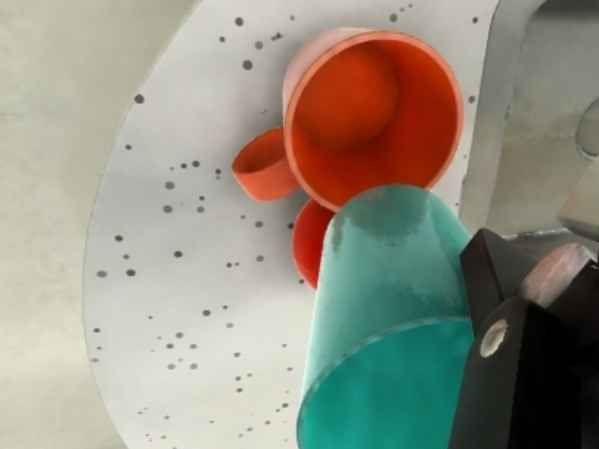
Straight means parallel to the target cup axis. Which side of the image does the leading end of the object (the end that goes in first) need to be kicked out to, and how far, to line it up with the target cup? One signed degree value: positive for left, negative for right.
12°

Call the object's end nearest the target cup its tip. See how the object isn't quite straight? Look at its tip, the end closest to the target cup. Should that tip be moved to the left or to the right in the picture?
Left

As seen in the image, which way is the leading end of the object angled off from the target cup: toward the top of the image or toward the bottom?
bottom

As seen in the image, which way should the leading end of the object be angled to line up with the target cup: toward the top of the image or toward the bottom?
top

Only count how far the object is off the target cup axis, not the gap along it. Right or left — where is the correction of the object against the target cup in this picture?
Right

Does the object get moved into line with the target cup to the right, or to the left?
right

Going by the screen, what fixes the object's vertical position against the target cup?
Bring it higher
